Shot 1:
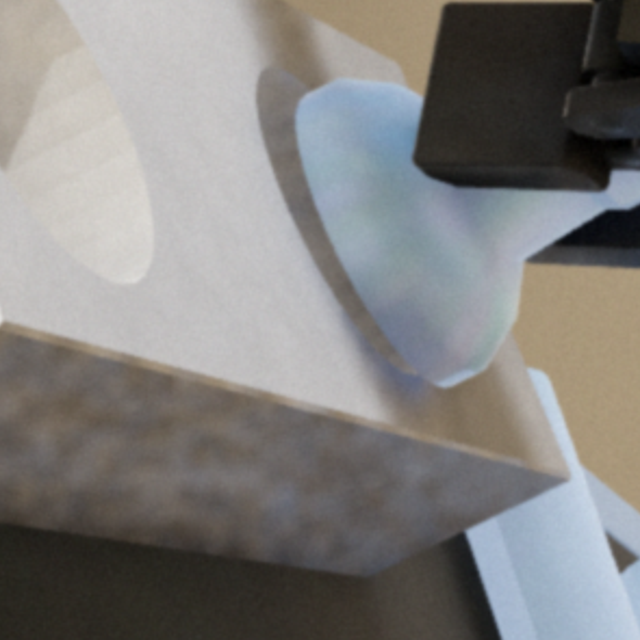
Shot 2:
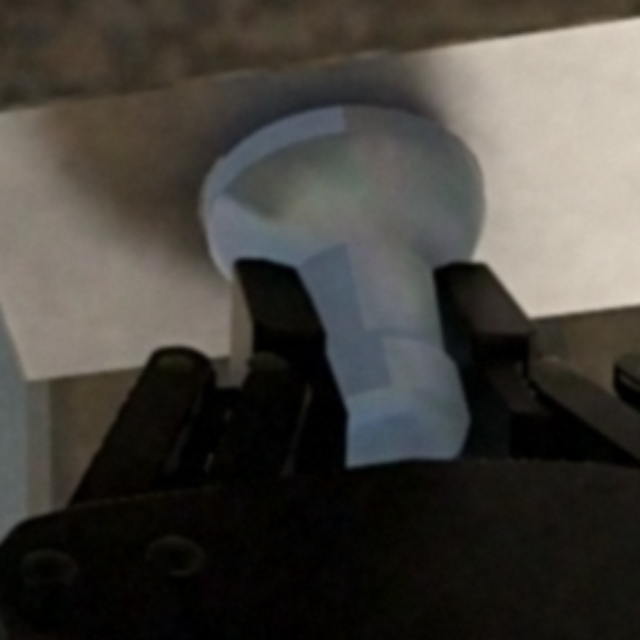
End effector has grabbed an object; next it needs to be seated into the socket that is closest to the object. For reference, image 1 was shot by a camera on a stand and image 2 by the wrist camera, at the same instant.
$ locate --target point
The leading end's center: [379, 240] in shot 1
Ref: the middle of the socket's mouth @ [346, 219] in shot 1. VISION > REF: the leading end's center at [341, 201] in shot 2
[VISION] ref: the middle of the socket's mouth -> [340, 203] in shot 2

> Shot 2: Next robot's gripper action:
Shift the object 3.8 mm further from the camera. Then push it straight in.
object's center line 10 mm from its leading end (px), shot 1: [460, 200]
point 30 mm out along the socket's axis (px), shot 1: [588, 97]
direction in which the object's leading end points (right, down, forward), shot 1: [-0.87, 0.43, 0.23]
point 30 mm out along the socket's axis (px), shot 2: [384, 415]
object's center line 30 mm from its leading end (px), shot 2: [387, 417]
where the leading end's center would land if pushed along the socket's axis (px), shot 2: [337, 184]
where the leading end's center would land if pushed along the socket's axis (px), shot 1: [358, 250]
